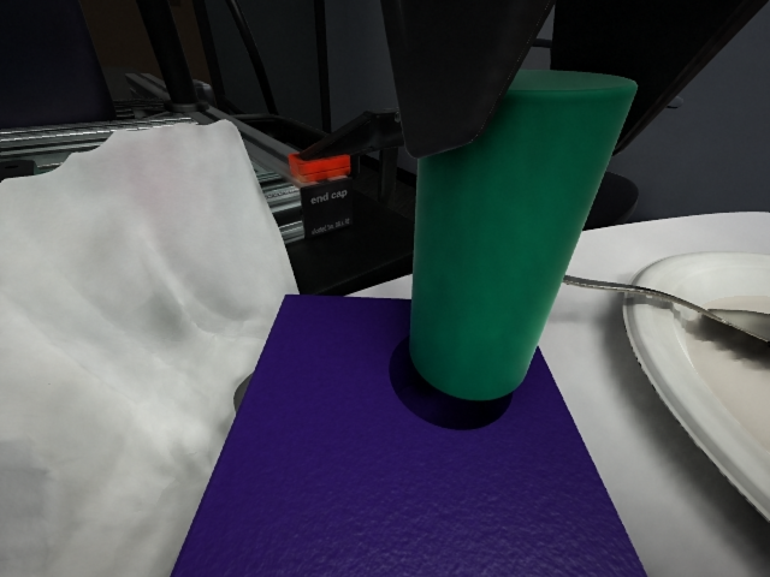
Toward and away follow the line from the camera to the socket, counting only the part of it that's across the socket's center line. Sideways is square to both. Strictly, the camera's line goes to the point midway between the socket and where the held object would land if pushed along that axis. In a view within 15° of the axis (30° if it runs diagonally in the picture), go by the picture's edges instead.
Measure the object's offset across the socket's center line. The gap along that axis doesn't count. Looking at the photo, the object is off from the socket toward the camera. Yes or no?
No

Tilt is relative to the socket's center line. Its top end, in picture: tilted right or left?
left

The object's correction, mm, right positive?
-2.6 mm

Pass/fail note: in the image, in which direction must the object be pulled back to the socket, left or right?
Left
